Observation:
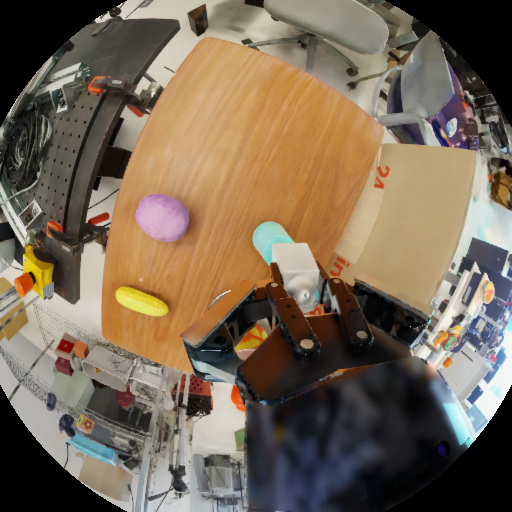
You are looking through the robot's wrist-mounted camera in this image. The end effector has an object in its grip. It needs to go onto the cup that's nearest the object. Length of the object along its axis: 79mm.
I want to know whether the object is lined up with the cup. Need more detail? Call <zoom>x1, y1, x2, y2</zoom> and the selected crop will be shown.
<zoom>230, 210, 340, 320</zoom>
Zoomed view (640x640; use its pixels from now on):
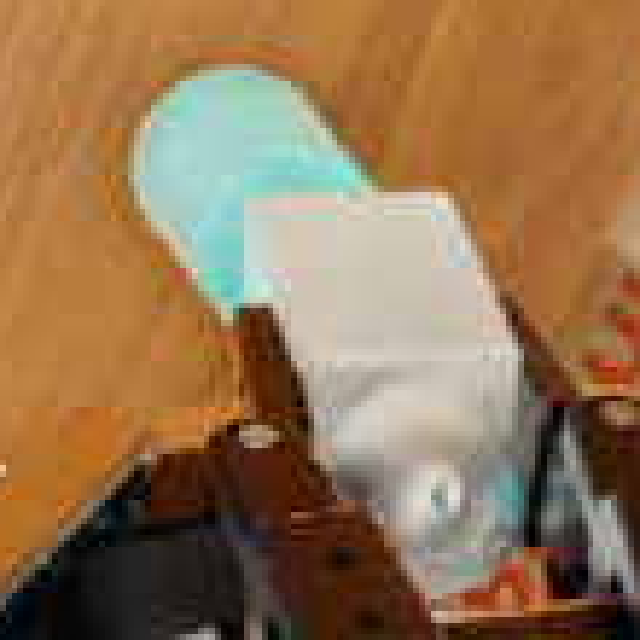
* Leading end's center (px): (345, 287)
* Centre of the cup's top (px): (293, 247)
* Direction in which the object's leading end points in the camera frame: [0.01, -0.37, 0.93]
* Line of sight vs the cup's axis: 22°
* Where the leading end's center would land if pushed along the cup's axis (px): (313, 249)
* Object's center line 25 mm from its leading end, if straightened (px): (389, 341)

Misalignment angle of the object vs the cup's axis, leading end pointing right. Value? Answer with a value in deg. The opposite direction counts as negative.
7

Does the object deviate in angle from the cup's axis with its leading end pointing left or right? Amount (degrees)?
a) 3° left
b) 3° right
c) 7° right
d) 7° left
c

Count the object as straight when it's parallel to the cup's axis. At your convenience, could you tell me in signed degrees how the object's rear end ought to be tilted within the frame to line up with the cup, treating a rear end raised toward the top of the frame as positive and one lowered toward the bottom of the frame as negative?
+3°

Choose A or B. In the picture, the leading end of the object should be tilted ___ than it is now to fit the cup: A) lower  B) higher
A

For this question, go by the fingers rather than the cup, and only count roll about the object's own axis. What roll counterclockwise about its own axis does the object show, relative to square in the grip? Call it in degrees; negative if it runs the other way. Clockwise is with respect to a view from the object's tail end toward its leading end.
0
